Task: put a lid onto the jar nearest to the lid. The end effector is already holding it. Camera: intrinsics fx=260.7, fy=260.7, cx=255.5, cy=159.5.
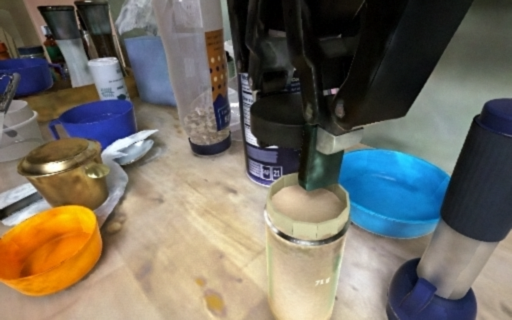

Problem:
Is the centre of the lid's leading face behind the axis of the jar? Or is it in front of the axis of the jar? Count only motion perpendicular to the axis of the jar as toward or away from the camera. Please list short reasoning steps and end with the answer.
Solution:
Leading end at x=293, y=128, jar at x=307, y=195
Gap along the axis ≈ 26.6 mm
Pushed straight on, it lands at x=291, y=166
Its miss has a component of 27.0 px away from the viewer
Scale that way ≈ 1.01 px/mm
Offset = 27.0 / 1.01 = 26.7 mm
So: behind
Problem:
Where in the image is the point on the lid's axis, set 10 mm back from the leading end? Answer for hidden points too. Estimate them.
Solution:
x=294, y=111
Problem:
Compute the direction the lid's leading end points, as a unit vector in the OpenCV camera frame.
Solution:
[0.03, 0.85, 0.53]
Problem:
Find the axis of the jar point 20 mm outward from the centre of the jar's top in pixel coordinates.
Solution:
x=310, y=164
